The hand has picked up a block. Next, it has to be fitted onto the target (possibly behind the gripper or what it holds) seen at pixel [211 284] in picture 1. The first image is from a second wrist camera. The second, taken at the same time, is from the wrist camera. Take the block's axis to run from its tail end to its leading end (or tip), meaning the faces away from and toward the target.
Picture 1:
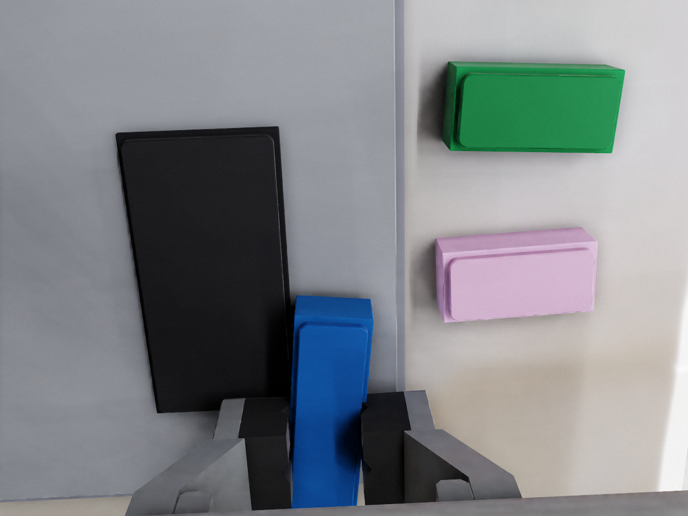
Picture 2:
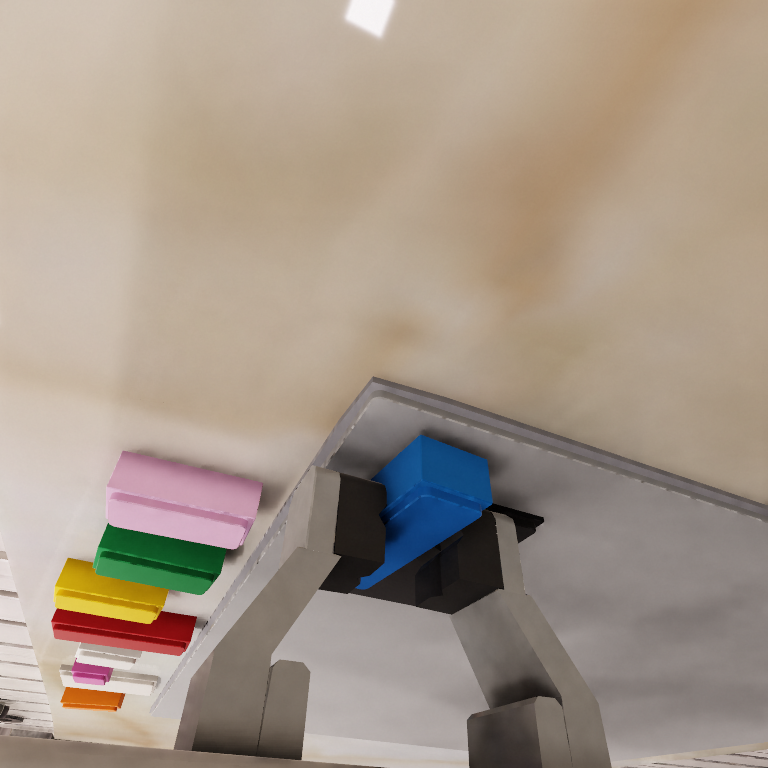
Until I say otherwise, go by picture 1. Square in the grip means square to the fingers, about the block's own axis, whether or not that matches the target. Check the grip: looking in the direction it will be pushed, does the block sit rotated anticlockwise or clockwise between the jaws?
It sits rotated clockwise between the jaws.
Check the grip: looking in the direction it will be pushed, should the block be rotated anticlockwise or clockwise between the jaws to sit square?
It should be rotated anticlockwise between the jaws.
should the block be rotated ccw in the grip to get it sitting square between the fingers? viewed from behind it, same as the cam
yes
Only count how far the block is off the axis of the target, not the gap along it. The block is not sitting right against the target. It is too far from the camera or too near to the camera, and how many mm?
Too far from the camera, by 23.1 mm.
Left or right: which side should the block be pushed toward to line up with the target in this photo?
left
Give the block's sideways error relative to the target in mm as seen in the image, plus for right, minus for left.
+27.7 mm
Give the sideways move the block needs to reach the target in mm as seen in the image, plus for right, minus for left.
-27.7 mm
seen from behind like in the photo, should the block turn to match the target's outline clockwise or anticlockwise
anticlockwise
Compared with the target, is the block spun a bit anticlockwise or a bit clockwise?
clockwise
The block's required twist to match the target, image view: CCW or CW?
CCW
